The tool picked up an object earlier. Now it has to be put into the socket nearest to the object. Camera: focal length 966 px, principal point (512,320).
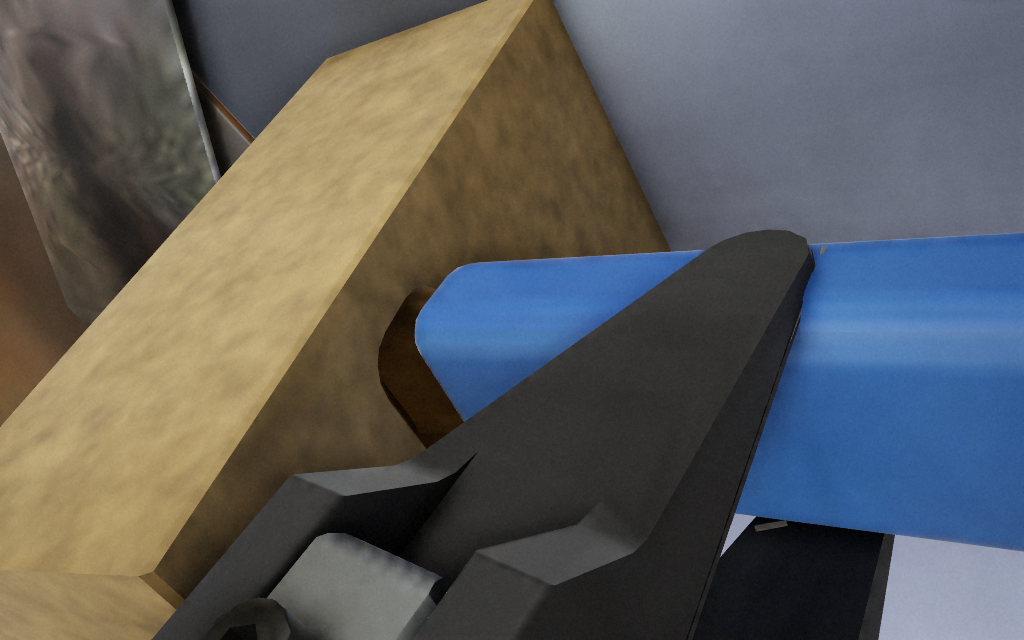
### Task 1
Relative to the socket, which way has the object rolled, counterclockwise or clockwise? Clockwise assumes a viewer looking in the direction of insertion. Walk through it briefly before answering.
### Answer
Across its leading end, its midline runs from (447,413) to (495,342)
Matched to the socket, that would run from (447,414) to (495,342)
So it's rolled about 2° clockwise
Final answer: Clockwise

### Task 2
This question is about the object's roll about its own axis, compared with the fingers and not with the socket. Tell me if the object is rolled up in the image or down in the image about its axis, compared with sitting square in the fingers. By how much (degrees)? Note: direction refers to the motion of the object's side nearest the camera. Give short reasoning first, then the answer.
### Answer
Across its leading end, its midline runs from (447,413) to (495,342)
Square in the fingers, that would run from (448,415) to (494,341)
So it's rolled about 3° up in the image
Final answer: 3° up

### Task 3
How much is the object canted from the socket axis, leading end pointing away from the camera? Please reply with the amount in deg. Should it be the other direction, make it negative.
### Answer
+6

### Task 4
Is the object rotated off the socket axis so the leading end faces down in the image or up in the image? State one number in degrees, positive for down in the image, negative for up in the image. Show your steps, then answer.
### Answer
Leading end at (472,377)
30 mm back along its center line: (763,390)
If it were straight, that would be at (775,345)
The difference has a component of 43.5 px down in the image
At about 12.72 px/mm, that's 43.5 / 12.72 = 3.4 mm
Its rear end leans asin(3.4 / 30) = 7° that way, so its leading end points up in the image
Final answer: -7

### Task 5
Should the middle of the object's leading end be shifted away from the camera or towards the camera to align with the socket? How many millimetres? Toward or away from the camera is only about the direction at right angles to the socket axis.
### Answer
0.1 mm towards

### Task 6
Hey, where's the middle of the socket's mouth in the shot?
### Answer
(460,406)

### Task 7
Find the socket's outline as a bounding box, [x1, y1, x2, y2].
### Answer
[378, 287, 528, 521]

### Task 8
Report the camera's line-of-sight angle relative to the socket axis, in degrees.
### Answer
54

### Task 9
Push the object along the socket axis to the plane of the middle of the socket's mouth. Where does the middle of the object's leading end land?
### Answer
(459,378)

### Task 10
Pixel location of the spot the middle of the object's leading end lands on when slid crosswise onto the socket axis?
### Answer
(474,405)
